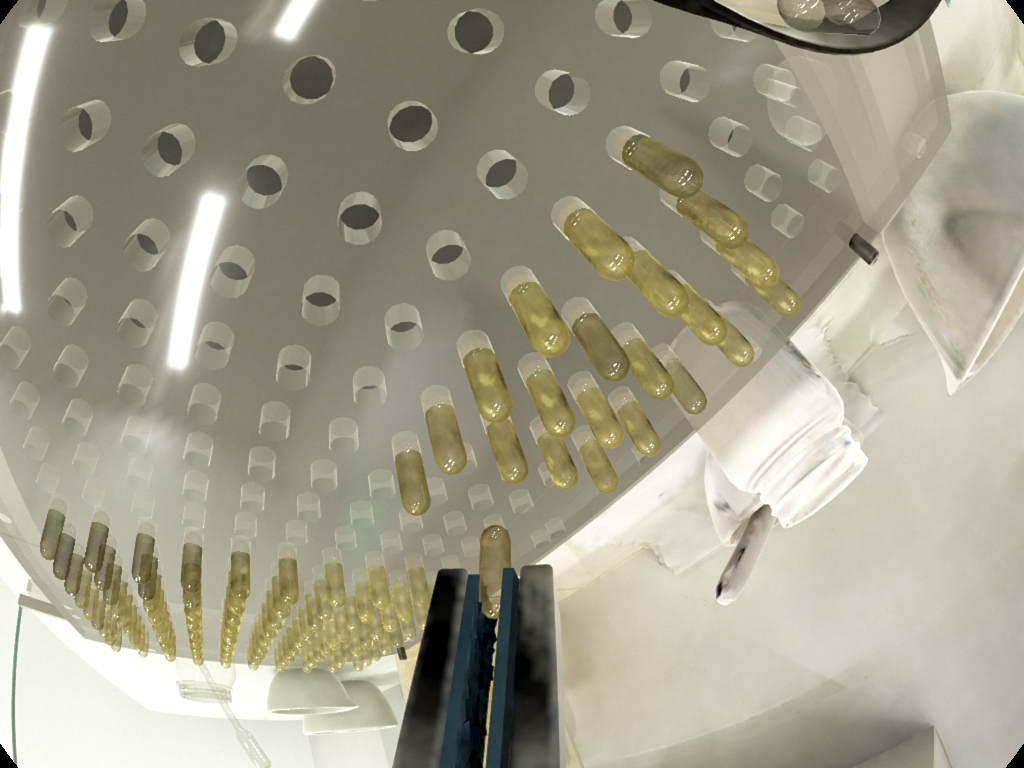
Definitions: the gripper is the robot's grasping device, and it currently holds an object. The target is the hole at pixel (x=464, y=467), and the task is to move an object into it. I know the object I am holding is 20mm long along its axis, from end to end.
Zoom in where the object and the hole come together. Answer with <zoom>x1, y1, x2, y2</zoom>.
<zoom>320, 360, 640, 680</zoom>
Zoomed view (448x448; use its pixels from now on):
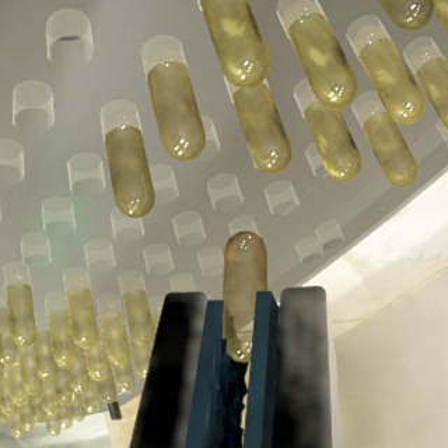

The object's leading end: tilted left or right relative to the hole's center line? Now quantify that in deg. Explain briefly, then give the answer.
Leading end at [245, 232]
10 mm back along its center line: [245, 296]
If it were straight, that would be at [265, 294]
The difference has a component of 19.8 px left
At about 7.29 px/mm, that's 19.8 / 7.29 = 2.7 mm
Its rear end leans asin(2.7 / 10) = 16° that way, so its leading end points right
Answer: right, 16°

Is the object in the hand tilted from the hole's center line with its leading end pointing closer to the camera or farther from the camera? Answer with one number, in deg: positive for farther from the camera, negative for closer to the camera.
3

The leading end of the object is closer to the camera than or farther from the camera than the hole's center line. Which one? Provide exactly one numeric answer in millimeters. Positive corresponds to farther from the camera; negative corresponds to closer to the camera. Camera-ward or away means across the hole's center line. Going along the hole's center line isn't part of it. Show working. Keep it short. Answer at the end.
Leading end at [245, 232], hole at [202, 150]
Gap along the axis ≈ 21.0 mm
Pushed straight in, it lands at [211, 121]
Its miss has a component of 26.4 px closer to the camera
Scale that way ≈ 3.32 px/mm
Offset = 26.4 / 3.32 = 8.0 mm
Answer: -8.0

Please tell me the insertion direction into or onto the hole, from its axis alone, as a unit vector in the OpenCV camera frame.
[-0.29, -0.69, 0.66]

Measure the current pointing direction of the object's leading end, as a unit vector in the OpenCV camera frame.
[-0.02, -0.71, 0.71]

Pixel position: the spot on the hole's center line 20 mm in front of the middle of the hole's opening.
[232, 252]

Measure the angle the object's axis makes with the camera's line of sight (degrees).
64°

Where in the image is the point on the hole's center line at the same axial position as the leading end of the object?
[234, 257]
